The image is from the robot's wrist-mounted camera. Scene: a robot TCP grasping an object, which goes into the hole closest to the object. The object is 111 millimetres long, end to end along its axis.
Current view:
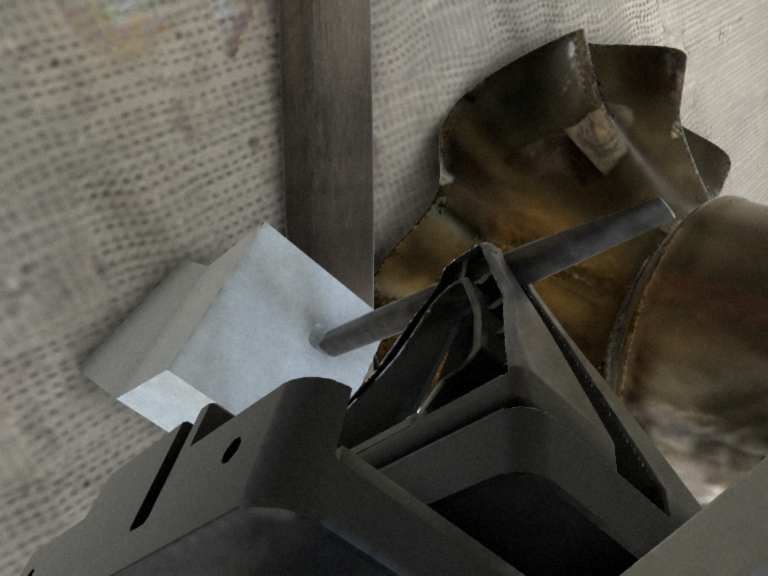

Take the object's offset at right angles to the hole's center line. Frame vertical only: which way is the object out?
Toward the bottom
